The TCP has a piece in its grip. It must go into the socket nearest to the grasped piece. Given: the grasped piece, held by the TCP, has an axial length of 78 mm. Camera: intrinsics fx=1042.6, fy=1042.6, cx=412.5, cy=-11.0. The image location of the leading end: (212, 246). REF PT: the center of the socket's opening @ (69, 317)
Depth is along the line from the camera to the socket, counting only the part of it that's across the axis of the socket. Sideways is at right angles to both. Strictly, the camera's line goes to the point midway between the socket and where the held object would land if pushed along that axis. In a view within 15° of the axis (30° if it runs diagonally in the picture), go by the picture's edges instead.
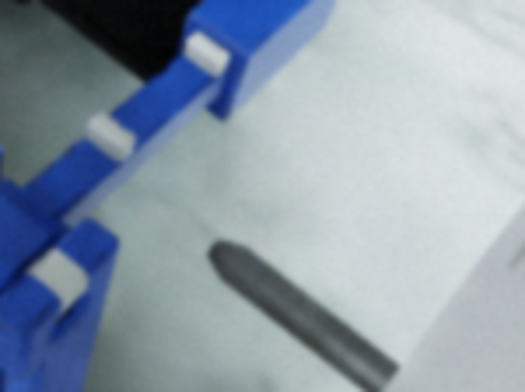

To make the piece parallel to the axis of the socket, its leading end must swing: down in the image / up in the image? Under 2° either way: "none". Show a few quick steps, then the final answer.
Leading end at (212, 246)
30 mm back along its center line: (373, 371)
If it were straight, that would be at (372, 372)
The difference has a component of 0.6 px up in the image
At about 7.21 px/mm, that's 0.6 / 7.21 = 0.1 mm
Its tail end leans asin(0.1 / 30) = 0° that way
=> none
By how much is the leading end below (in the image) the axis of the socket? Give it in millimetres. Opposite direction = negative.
-20.0
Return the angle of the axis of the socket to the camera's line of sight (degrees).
77°
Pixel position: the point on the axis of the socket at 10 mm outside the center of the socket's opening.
(121, 359)
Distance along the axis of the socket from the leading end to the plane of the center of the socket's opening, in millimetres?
10.6 mm
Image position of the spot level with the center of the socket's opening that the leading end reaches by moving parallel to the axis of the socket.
(158, 204)
